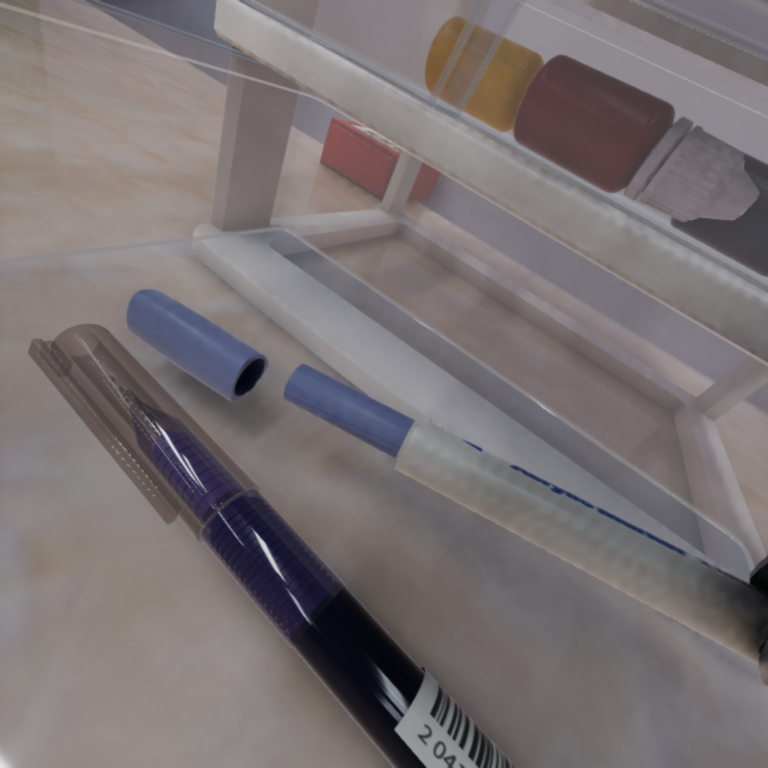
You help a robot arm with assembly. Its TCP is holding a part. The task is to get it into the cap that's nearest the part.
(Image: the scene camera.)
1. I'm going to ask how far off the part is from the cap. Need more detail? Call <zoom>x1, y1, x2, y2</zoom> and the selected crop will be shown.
<zoom>160, 220, 410, 470</zoom>
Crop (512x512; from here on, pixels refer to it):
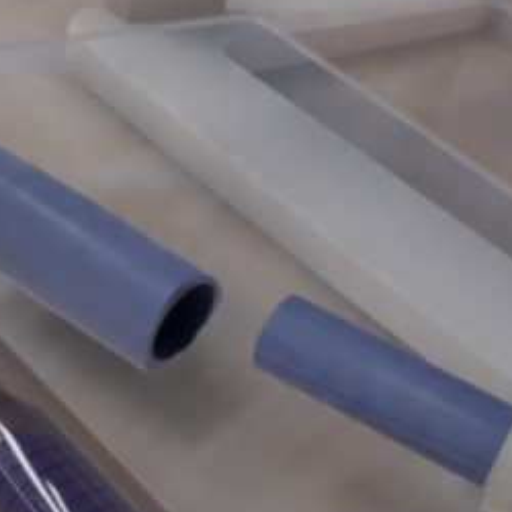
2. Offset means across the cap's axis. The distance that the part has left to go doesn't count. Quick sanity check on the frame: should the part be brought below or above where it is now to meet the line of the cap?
Below
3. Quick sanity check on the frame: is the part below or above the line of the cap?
Above
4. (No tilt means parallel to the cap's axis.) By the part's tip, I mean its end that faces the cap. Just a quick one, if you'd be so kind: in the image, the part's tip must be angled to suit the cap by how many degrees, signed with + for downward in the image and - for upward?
-4.8°
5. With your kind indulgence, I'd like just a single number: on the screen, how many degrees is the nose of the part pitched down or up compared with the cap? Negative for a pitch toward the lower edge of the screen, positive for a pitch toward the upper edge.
-4.8°
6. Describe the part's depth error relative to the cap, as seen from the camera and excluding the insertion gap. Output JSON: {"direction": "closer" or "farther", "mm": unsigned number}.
{"direction": "closer", "mm": 1.4}
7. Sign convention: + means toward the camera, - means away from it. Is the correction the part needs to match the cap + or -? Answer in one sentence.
The correction is -.
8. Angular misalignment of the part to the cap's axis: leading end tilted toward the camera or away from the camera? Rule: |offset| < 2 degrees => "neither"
away
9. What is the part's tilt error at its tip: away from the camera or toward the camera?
The tip is off by 4.0° away from the camera.
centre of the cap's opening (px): (184, 321)
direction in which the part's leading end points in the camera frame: [-0.88, -0.44, 0.15]
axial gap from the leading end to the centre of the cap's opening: 9.7 mm
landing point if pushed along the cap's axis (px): (204, 285)
